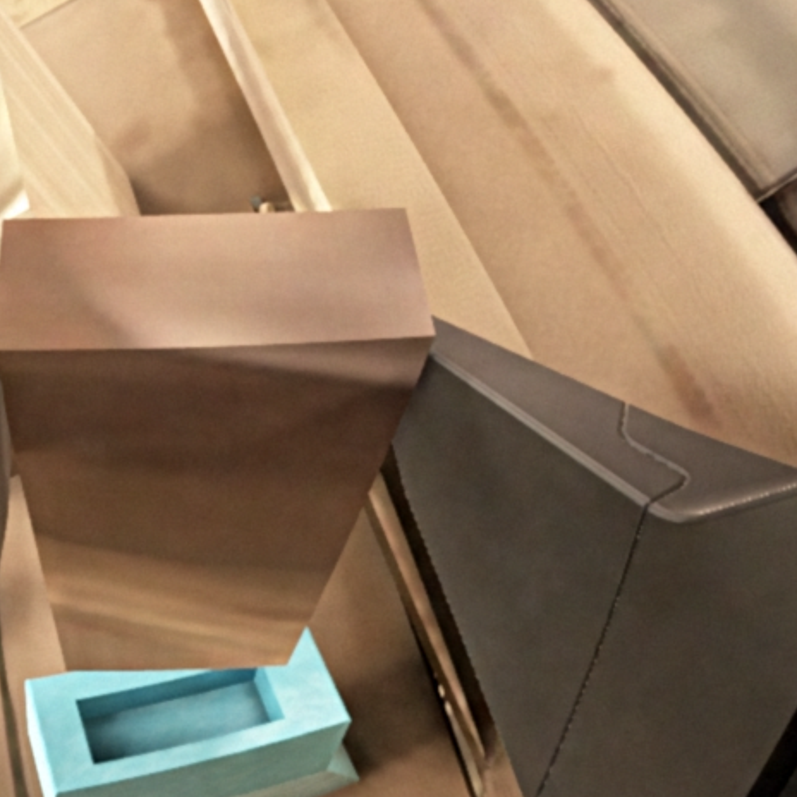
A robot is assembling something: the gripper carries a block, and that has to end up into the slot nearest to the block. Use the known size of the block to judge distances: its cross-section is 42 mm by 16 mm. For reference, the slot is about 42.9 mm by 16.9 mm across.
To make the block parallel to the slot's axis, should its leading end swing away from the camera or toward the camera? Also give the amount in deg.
Toward, 15 degrees
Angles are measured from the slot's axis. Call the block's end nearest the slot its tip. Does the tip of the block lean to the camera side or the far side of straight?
It leans to the far side, by 15°.
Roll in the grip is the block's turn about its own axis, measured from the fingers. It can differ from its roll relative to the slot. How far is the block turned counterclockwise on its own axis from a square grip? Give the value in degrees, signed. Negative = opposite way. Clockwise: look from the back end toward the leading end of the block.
-2
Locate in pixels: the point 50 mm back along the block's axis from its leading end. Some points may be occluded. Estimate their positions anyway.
[186, 539]
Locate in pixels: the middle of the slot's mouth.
[180, 711]
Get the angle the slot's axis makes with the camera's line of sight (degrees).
27 degrees
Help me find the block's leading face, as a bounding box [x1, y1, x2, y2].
[66, 590, 287, 671]
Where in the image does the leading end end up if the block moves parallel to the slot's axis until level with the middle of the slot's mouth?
[164, 707]
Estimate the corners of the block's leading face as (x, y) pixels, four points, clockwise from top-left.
[68, 595], [281, 590], [287, 665], [66, 671]
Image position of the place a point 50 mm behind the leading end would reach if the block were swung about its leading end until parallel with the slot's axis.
[199, 470]
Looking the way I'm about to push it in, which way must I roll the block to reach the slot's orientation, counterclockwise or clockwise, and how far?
Counterclockwise, 15°.
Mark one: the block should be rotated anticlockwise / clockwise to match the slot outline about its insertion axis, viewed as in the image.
anticlockwise
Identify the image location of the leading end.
[176, 632]
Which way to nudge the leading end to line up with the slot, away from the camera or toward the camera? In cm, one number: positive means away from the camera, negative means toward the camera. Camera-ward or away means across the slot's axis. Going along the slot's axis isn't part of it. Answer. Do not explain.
-0.03
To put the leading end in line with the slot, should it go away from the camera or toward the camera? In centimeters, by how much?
Toward, 0.03 cm
